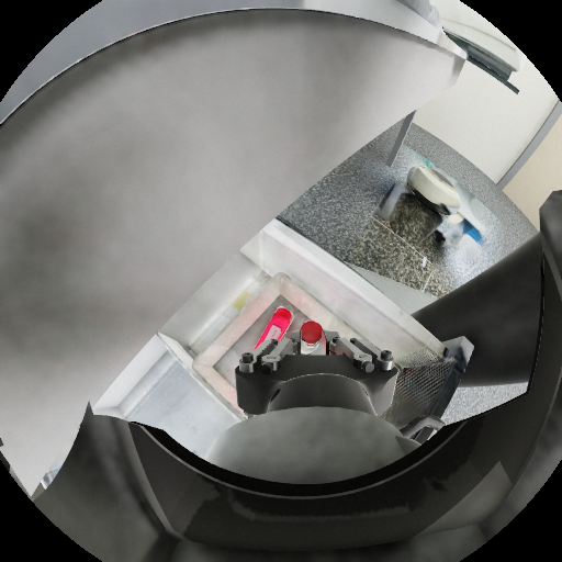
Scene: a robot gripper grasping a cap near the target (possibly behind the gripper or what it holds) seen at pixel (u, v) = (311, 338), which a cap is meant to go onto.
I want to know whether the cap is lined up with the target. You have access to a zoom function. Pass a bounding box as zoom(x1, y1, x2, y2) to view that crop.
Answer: zoom(250, 270, 360, 380)
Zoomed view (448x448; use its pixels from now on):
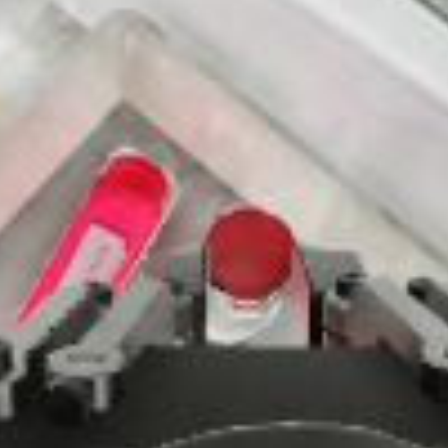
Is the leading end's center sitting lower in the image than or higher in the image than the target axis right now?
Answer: Higher
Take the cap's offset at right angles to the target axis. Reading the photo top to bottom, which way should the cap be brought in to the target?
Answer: Toward the bottom
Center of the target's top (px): (251, 280)
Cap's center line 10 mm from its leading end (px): (248, 253)
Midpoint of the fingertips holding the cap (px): (246, 251)
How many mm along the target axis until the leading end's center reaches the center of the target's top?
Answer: Can't tell exactly from nearly end-on: roughly 0 to 17 mm. A side view would settle it.
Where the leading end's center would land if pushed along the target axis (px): (245, 260)
